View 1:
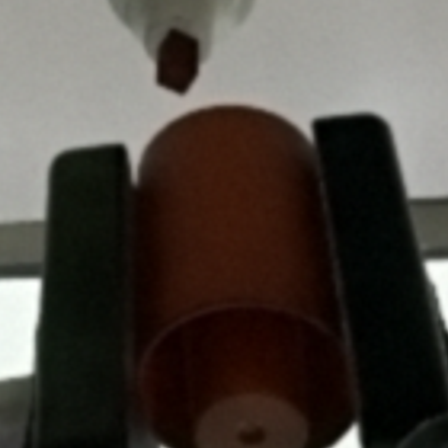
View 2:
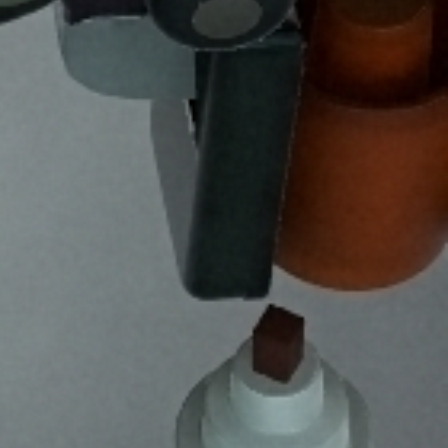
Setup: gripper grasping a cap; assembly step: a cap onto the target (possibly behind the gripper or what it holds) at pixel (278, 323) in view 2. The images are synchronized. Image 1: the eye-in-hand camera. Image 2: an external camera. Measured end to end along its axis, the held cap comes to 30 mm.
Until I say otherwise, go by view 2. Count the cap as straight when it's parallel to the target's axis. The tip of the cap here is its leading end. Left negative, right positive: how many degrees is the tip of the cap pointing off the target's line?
-3°
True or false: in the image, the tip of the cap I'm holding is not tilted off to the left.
False
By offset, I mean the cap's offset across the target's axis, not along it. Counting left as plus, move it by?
5.5 mm
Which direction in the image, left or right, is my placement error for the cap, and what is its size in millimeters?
Right, 5.5 mm
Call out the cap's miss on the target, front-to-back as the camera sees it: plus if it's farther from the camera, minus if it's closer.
+1.0 mm
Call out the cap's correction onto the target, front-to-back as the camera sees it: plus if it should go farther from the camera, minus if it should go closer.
-1.0 mm
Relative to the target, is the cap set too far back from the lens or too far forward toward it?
Too far back from the lens, 1.0 mm.
